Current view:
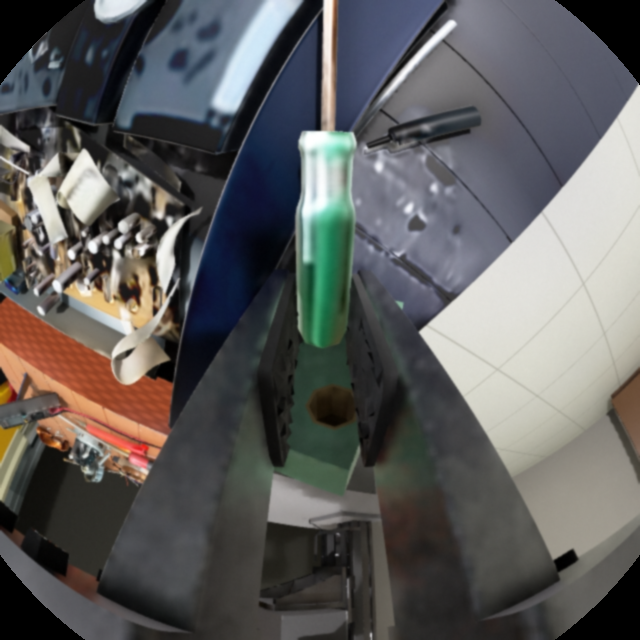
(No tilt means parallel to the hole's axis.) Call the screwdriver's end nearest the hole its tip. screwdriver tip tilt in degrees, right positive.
-2
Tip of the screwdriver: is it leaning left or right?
Left.
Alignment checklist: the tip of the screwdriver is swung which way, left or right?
left
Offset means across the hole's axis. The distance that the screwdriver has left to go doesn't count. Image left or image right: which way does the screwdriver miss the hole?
Image left
